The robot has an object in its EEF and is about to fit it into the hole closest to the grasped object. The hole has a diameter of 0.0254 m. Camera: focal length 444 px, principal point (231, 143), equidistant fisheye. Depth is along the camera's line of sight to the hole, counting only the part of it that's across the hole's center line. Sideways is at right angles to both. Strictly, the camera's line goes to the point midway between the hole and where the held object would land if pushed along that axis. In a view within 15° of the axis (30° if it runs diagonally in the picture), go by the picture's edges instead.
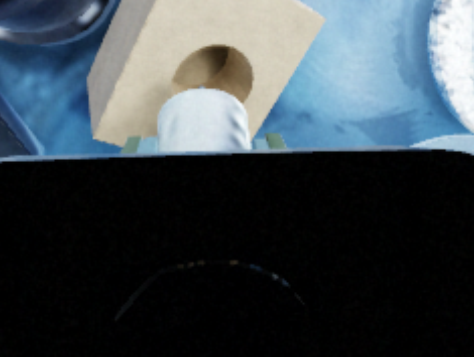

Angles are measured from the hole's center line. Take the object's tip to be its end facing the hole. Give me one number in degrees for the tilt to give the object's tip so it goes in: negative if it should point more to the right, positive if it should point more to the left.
+18°

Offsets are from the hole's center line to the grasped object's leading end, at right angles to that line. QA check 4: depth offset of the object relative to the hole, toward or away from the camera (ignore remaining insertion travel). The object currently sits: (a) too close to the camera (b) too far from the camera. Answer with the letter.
a

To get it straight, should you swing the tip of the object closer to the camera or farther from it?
farther

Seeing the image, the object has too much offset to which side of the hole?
The left
